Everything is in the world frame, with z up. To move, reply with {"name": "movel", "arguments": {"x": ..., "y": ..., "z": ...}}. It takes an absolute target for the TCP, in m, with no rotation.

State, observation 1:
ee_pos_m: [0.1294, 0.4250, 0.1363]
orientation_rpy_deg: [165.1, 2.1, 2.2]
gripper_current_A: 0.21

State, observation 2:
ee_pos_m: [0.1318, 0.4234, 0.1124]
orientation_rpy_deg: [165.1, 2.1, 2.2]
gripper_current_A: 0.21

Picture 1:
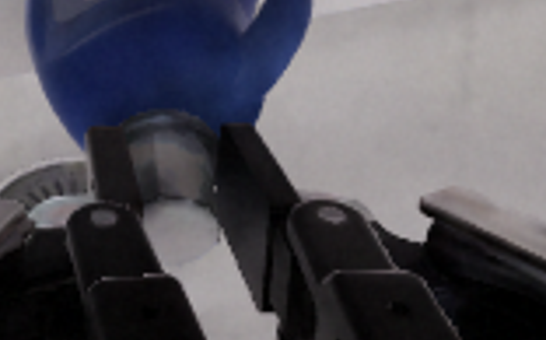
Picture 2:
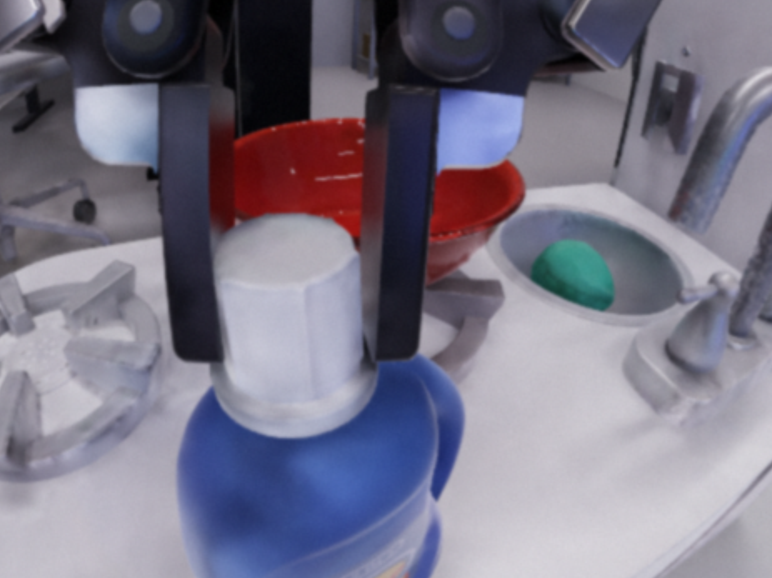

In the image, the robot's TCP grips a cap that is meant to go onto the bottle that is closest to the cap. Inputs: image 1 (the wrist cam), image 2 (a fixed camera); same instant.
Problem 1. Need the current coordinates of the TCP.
[0.1318, 0.4234, 0.1124]

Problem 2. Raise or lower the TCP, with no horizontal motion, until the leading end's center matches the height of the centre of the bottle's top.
{"name": "movel", "arguments": {"x": 0.1318, "y": 0.4234, "z": 0.1080}}

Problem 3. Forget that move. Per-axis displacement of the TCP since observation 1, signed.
[0.0024, -0.0016, -0.0239]
